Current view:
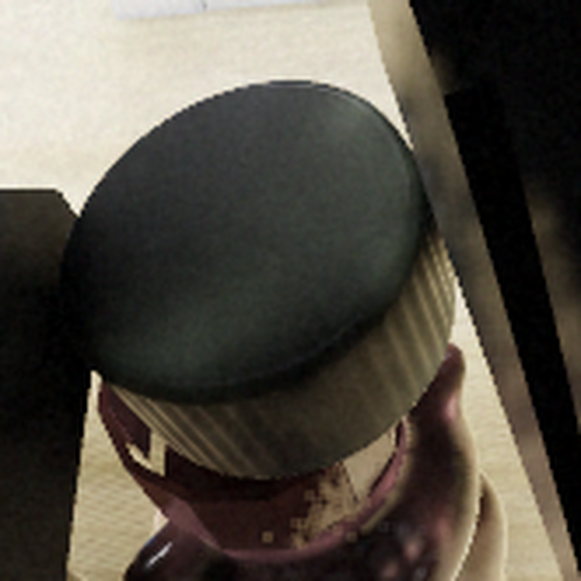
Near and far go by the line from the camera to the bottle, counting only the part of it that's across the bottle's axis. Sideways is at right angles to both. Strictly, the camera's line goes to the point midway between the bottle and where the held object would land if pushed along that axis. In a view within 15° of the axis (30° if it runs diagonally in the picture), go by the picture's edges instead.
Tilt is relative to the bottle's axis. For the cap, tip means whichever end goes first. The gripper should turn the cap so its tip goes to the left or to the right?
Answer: So the tip goes to the left.
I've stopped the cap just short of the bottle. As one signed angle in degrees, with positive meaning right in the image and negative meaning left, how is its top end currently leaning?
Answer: -8°
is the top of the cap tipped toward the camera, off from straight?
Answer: yes
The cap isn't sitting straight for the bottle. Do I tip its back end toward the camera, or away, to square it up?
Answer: Away
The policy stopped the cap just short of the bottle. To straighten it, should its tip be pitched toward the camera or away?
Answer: Its tip should be pitched toward the camera.
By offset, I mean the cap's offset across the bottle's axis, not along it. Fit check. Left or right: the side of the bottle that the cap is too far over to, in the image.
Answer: Right
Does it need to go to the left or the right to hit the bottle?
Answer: left
